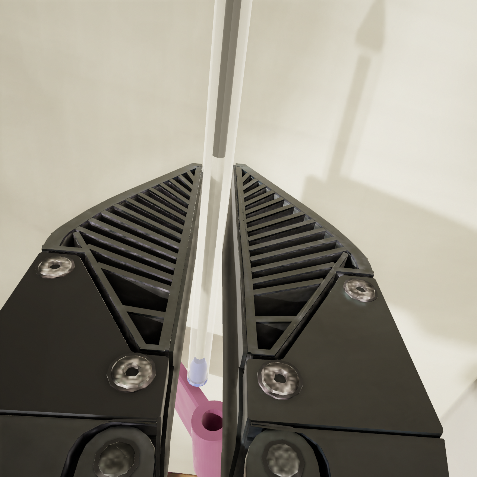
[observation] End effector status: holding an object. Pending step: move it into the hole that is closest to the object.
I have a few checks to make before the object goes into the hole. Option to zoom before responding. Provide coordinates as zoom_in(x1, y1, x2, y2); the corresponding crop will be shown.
zoom_in(130, 297, 310, 477)
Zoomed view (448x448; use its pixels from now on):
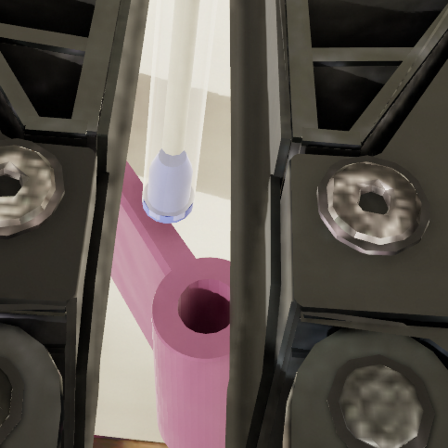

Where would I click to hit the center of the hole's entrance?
(207, 305)

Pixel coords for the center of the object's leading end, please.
(167, 205)

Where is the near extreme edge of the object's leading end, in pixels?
(167, 228)

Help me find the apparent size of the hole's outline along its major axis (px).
61

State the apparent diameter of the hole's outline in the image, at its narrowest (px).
54

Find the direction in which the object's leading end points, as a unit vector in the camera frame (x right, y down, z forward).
[-0.12, 0.83, 0.55]

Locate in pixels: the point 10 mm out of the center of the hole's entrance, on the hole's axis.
(207, 264)

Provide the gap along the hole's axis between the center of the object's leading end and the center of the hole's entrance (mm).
13.7

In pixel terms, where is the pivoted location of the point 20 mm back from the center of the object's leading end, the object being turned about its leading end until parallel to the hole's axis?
(164, 110)

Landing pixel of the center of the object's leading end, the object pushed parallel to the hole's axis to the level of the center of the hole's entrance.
(169, 263)

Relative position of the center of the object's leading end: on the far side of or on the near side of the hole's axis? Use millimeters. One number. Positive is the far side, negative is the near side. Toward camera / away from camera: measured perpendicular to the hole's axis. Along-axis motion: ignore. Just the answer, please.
+7.5

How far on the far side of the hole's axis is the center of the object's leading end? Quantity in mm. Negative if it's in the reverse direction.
+7.5

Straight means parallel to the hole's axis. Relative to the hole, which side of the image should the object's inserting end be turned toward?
Right
